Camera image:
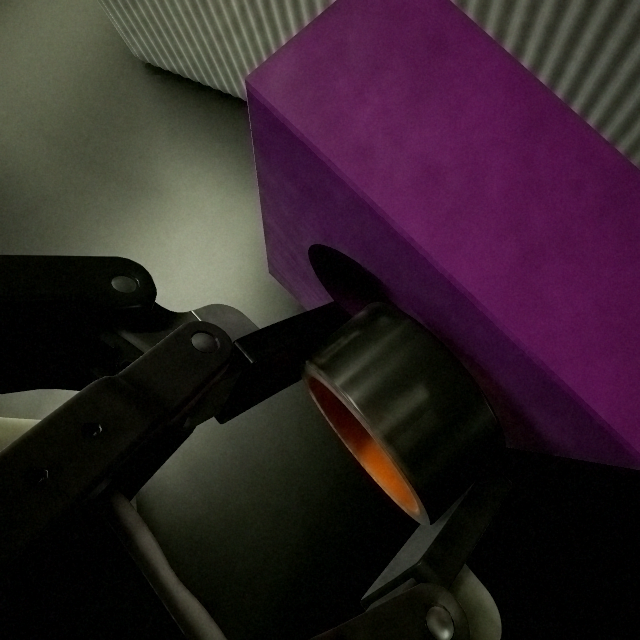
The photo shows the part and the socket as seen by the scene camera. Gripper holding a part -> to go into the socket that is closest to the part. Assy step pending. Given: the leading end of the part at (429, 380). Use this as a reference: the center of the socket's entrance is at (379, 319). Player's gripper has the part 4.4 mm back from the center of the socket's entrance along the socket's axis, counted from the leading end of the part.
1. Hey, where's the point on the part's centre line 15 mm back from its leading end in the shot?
(382, 419)

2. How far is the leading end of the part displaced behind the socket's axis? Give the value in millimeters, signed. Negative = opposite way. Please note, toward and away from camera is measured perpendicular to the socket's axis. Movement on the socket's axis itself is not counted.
-7.3

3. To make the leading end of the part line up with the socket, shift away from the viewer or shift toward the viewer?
away

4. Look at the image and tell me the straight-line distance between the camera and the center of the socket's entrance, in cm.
13.5 cm

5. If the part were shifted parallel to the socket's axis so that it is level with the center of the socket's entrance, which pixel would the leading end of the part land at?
(441, 367)

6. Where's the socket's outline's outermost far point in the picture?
(369, 339)

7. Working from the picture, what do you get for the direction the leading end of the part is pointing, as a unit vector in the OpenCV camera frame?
[0.78, -0.58, 0.23]

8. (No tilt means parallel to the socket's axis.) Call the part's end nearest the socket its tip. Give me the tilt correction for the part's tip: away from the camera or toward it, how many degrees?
Toward the camera, 5°

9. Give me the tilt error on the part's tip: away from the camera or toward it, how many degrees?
Away from the camera, 5°
